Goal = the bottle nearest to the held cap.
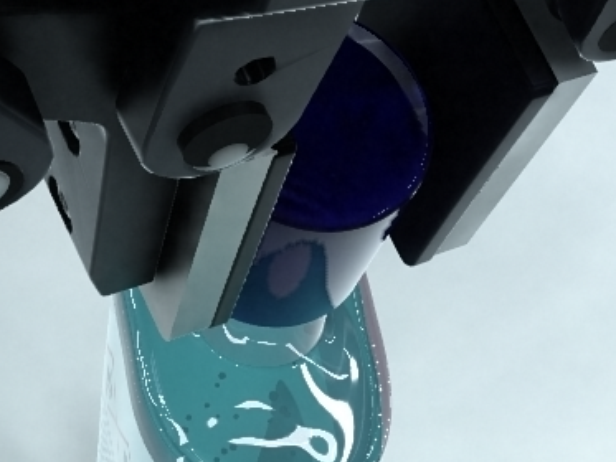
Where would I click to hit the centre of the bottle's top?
(259, 312)
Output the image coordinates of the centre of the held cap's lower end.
(267, 234)
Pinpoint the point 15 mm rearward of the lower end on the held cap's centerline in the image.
(292, 172)
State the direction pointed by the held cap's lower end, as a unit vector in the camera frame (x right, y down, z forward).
[-0.31, 0.26, 0.92]
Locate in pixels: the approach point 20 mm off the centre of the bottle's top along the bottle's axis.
(285, 209)
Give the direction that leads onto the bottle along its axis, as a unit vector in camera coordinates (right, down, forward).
[-0.27, 0.44, 0.86]
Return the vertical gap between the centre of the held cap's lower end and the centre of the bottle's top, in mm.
12.4 mm
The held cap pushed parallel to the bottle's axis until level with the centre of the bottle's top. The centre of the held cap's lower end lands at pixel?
(253, 295)
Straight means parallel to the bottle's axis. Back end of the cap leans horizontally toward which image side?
Right
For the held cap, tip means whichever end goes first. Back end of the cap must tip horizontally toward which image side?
Left
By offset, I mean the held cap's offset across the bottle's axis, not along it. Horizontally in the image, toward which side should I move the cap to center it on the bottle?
The right.
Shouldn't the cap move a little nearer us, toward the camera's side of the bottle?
Yes
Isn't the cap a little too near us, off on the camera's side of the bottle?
No
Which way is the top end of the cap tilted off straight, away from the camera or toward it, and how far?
Toward the camera, 11 degrees
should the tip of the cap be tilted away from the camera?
no
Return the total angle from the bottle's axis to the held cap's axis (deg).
11°
